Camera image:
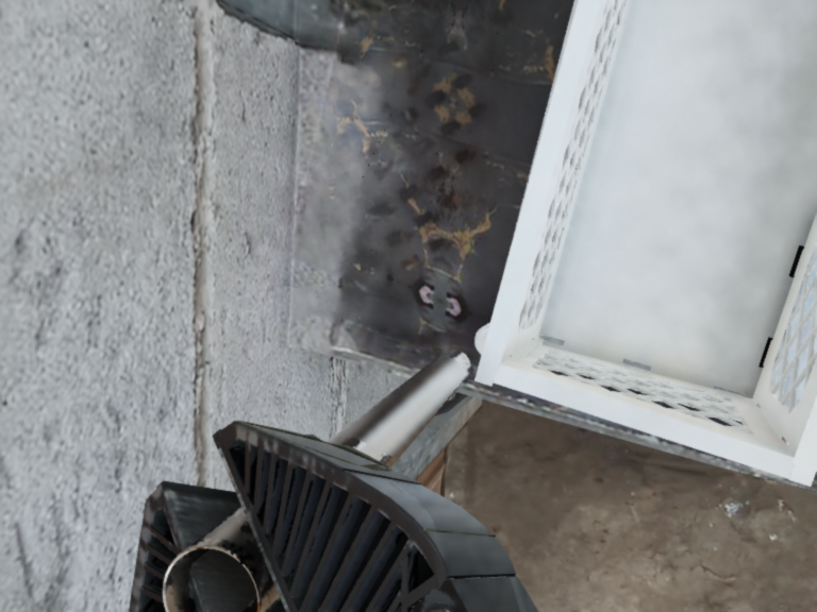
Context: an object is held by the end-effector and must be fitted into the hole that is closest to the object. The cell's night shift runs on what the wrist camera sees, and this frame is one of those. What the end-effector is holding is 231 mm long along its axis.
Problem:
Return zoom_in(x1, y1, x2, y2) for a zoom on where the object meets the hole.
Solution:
zoom_in(410, 280, 560, 430)
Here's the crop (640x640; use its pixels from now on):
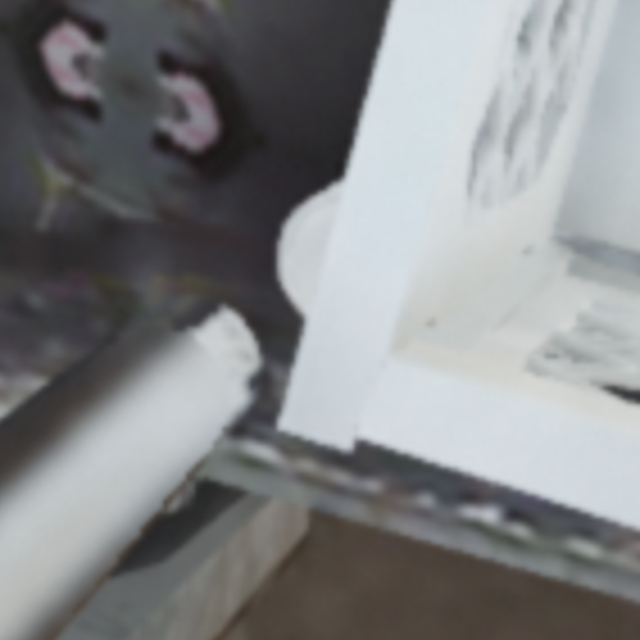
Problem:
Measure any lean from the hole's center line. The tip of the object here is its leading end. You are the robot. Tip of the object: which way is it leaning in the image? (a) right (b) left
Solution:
b
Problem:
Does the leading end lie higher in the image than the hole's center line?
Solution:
Yes
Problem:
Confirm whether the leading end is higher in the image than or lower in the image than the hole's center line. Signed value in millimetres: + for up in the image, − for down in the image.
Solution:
2
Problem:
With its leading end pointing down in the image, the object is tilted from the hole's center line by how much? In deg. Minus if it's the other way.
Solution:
1
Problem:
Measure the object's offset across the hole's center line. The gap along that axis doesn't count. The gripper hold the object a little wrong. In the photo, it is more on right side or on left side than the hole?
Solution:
Right side
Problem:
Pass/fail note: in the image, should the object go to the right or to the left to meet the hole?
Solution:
To the left
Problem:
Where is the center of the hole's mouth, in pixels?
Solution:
(348, 261)
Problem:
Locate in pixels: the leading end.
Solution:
(188, 367)
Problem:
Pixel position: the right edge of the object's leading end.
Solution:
(260, 370)
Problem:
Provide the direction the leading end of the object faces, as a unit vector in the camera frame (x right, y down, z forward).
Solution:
[0.21, -0.06, 0.98]
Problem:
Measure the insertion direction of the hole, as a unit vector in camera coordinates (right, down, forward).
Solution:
[0.30, -0.08, 0.95]
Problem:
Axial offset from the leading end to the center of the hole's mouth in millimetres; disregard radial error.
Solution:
Unclear from nearly end-on: roughly 77 to 122 mm. A side view would help.
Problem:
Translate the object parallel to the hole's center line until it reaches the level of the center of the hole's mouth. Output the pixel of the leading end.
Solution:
(367, 247)
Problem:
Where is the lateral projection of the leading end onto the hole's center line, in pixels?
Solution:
(164, 385)
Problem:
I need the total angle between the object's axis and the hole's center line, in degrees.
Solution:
5
